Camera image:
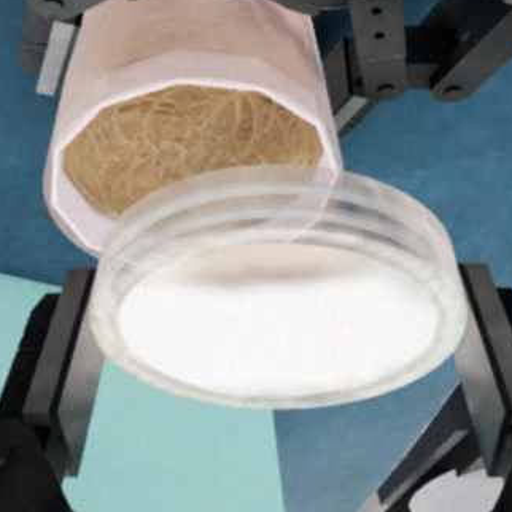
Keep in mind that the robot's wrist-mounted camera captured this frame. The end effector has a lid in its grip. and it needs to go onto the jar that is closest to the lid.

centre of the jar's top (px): (192, 189)
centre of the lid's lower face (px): (275, 275)
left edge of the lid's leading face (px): (102, 277)
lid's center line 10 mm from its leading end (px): (276, 315)
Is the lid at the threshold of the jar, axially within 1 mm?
no
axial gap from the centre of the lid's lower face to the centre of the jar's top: 25.6 mm
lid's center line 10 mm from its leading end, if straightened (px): (281, 314)
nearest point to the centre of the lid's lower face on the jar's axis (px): (194, 273)
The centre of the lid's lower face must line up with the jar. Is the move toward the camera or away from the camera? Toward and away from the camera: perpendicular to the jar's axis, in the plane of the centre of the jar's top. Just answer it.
toward
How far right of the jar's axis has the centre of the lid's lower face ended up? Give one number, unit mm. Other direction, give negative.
19.0
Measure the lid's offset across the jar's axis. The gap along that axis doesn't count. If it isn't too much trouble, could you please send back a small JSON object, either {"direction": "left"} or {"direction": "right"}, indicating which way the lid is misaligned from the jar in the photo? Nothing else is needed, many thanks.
{"direction": "right"}
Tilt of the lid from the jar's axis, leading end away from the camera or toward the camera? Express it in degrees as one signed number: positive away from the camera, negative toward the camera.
-3
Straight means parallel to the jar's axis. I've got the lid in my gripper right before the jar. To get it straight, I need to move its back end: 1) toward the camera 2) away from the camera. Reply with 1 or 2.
1
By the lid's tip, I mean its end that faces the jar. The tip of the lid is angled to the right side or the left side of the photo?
It is angled to the right side.
